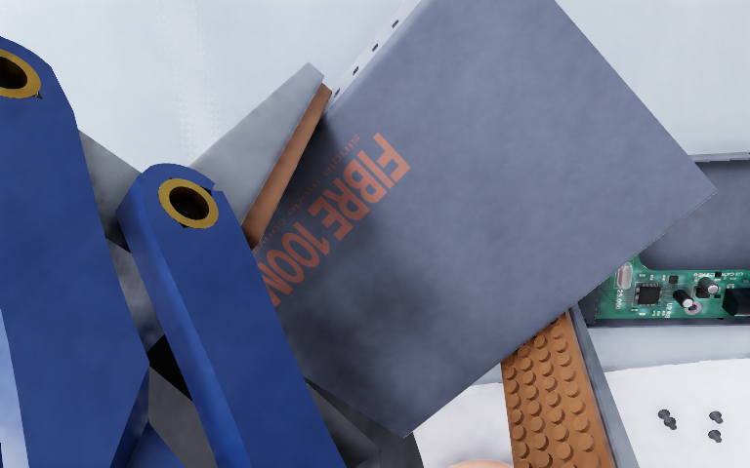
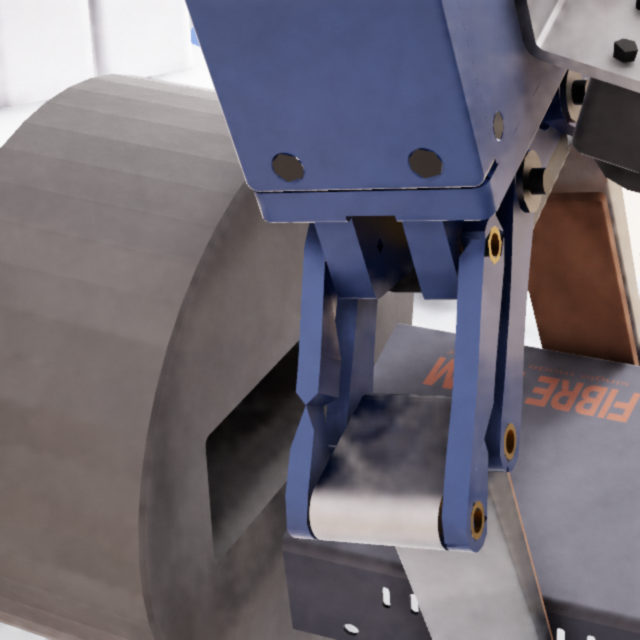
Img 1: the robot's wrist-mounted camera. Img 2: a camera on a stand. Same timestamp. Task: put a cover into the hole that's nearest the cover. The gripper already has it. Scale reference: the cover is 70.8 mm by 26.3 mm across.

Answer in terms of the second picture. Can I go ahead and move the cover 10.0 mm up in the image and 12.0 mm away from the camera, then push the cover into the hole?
No. That move goes the wrong way. Swing the cover's tail end 3° down in the image and 4° toward the camera, pivoting on its leading end. Roll it 8° clockwise, as seen from its tail end. Move the cover 10.0 mm up in the image and 12.0 mm toward the camera. Then slide it straight in.

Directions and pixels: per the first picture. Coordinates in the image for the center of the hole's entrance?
(273, 404)

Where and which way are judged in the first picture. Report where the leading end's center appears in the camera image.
(305, 339)

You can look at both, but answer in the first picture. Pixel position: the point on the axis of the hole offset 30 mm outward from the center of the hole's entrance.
(361, 338)

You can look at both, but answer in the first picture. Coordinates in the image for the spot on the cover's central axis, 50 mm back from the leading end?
(437, 211)

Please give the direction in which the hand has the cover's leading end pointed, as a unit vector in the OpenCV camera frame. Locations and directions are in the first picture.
[-0.67, 0.67, 0.32]

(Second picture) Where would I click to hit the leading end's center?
(348, 467)

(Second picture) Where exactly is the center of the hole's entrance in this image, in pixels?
(298, 405)

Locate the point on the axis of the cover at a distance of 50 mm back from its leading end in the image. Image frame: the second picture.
(575, 515)

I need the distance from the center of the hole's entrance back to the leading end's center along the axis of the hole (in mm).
9.9 mm

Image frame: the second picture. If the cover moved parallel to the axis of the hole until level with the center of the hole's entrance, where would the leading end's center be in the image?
(307, 456)

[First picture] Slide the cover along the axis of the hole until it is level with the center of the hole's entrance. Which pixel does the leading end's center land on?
(280, 359)
